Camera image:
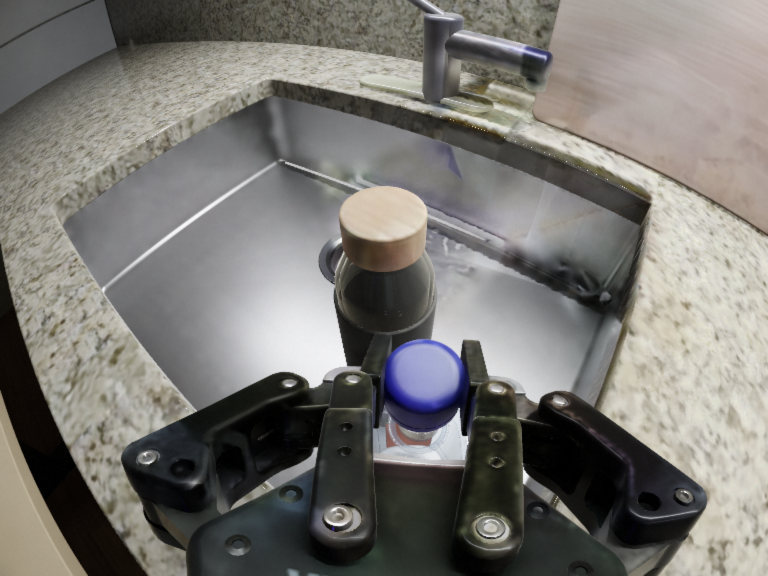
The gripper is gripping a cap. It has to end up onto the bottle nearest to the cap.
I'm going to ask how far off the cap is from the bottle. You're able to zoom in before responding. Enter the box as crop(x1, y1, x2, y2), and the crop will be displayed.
crop(320, 320, 490, 490)
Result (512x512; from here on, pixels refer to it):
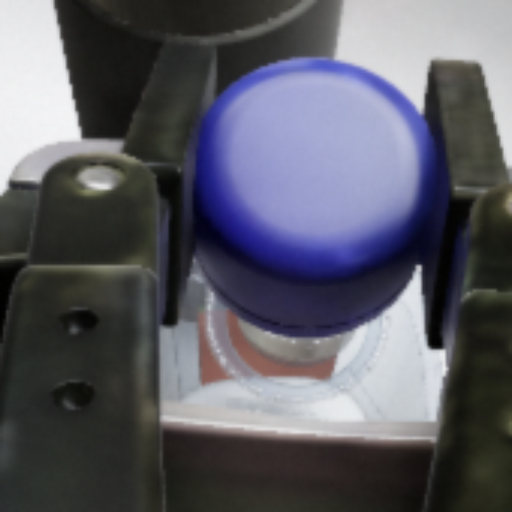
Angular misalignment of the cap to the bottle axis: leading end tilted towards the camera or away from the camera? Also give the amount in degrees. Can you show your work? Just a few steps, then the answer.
If it were straight, the cap would be seen about 25° from end-on
It's seen about 23° from end-on
Its tail end leans 25 - 23 = 2° towards the camera, so its leading end points away from the camera
=> 2 deg away
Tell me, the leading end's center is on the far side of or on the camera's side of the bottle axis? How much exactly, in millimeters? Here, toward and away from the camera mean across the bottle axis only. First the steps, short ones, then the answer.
Leading end at (307, 229), bottle at (304, 276)
Gap along the axis ≈ 35.3 mm
Pushed straight on, it lands at (293, 318)
Its miss has a component of 43.0 px towards the camera
Scale that way ≈ 5.67 px/mm
Offset = 43.0 / 5.67 = 7.6 mm
=> 7.6 mm to the camera's side
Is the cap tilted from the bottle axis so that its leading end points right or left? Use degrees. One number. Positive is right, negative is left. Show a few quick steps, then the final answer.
Leading end at (307, 229)
20 mm back along its center line: (314, 163)
If it were straight, that would be at (318, 161)
The difference has a component of 3.6 px left
At about 8.37 px/mm, that's 3.6 / 8.37 = 0.4 mm
Its tail end leans asin(0.4 / 20) = 1° that way, so its leading end points right
=> 1
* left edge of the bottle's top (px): (227, 264)
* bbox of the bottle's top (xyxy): [227, 207, 381, 348]
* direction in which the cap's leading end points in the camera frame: [0.05, 0.63, 0.77]
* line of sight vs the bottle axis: 22 deg
